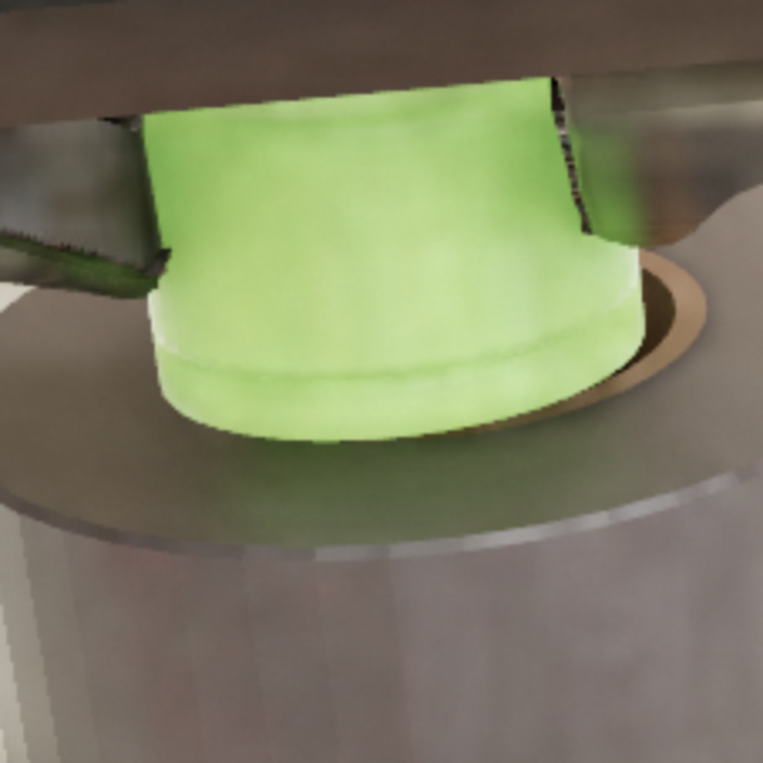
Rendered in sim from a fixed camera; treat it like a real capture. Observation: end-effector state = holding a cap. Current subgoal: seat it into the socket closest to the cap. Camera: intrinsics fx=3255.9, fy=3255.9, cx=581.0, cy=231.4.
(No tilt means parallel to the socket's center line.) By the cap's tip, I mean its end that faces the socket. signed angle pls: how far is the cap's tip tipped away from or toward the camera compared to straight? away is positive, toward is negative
-3°

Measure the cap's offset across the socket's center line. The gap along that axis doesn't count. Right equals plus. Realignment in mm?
2.1 mm

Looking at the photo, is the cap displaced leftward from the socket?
Yes

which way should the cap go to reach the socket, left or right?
right

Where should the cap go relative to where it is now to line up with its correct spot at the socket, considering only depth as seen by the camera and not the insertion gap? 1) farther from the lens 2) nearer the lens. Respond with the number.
1

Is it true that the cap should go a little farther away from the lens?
Yes

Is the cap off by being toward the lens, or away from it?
Toward the lens, 16.0 mm.
